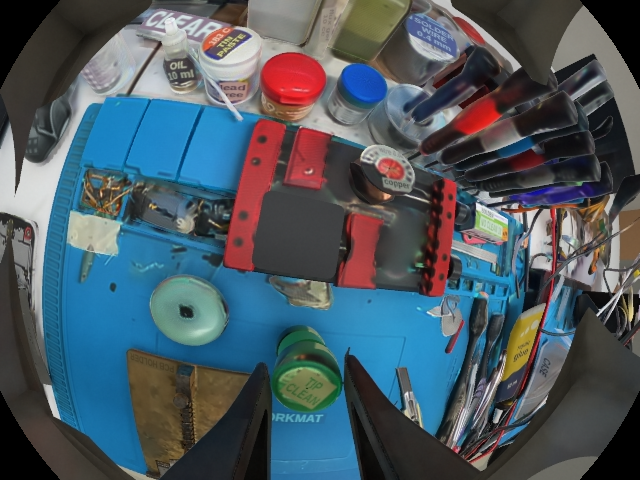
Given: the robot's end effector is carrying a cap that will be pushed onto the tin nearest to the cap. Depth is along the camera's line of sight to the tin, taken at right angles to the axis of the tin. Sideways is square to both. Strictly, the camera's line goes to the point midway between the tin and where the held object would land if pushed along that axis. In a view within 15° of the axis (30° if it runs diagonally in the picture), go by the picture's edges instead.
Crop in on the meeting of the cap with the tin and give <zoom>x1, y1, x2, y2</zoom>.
<zoom>230, 310, 340, 420</zoom>
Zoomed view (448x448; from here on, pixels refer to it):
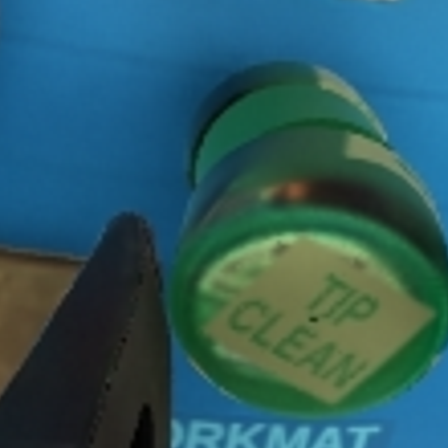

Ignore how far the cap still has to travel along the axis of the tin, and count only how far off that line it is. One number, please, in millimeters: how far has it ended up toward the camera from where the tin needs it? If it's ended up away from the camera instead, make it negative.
+2 mm

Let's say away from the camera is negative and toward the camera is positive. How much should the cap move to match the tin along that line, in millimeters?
-2 mm

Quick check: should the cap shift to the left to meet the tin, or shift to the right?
It should shift to the right.

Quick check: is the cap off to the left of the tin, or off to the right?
It's off to the left.

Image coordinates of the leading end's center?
(311, 242)

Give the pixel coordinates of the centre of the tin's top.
(312, 212)

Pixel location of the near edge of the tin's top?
(271, 127)

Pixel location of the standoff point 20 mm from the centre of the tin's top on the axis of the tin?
(352, 289)

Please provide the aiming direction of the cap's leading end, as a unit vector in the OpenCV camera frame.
[-0.06, 0.04, 1.00]

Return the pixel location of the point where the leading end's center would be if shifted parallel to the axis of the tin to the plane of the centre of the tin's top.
(294, 206)

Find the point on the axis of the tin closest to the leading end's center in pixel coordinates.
(330, 249)
